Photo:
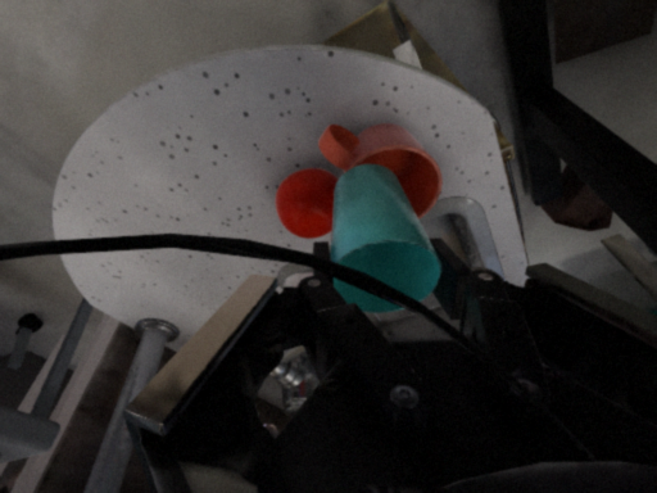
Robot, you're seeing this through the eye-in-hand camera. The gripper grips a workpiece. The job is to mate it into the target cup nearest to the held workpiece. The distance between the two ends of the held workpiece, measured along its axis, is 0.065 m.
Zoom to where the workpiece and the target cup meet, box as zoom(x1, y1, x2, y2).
zoom(210, 90, 450, 330)
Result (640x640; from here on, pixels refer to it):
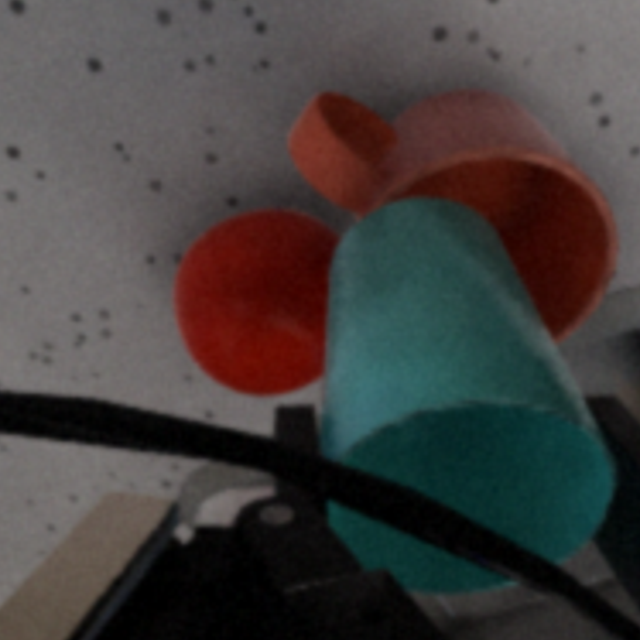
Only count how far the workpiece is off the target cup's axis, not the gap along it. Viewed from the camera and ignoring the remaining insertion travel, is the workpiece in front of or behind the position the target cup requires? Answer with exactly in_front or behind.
in_front
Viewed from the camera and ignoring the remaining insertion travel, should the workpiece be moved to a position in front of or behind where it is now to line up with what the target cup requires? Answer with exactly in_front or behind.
behind
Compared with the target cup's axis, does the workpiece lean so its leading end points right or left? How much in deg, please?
left, 1.3°
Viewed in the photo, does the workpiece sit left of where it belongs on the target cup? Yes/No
Yes
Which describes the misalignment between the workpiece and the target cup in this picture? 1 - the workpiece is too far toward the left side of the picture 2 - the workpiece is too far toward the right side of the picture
1
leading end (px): (416, 271)
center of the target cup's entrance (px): (481, 272)
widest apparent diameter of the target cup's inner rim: 255 px
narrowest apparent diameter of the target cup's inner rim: 199 px
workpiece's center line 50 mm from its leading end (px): (450, 441)
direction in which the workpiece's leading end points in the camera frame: [-0.04, -0.70, 0.71]
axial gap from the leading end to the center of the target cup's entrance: 3.0 mm
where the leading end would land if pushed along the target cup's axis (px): (415, 262)
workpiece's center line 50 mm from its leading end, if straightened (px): (443, 441)
